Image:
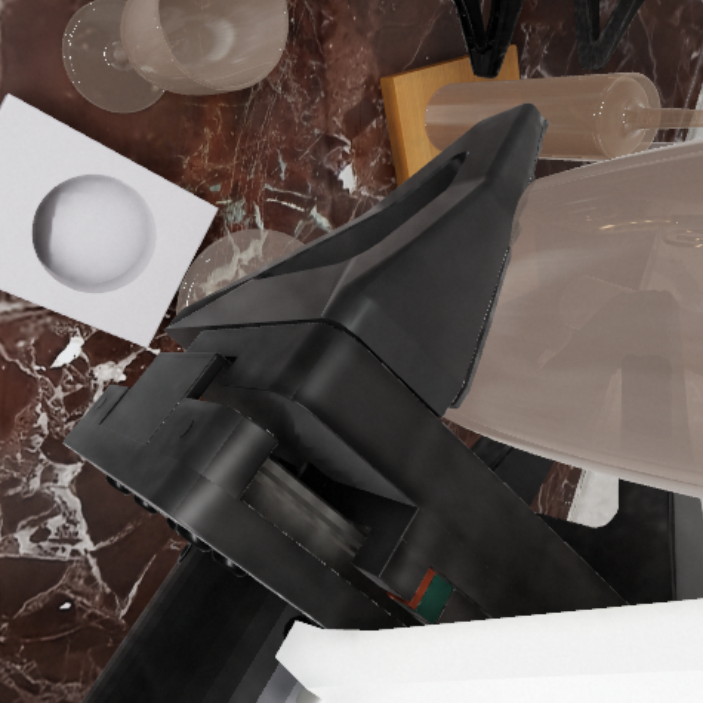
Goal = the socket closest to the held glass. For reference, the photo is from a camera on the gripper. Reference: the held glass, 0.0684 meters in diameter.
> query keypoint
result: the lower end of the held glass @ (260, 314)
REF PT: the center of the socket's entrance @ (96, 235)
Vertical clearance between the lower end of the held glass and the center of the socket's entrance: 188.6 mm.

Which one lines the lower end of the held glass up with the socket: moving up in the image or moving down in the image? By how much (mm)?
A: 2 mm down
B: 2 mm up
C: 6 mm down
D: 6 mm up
D
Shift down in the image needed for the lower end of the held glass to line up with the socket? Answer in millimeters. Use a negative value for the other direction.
-6
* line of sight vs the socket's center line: 12°
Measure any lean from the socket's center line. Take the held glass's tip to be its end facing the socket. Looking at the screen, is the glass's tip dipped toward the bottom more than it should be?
Yes
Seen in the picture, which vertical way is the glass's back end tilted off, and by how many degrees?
Up, 14°
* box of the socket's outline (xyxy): [32, 174, 156, 293]
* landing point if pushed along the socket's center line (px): (152, 240)
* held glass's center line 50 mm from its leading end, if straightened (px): (314, 351)
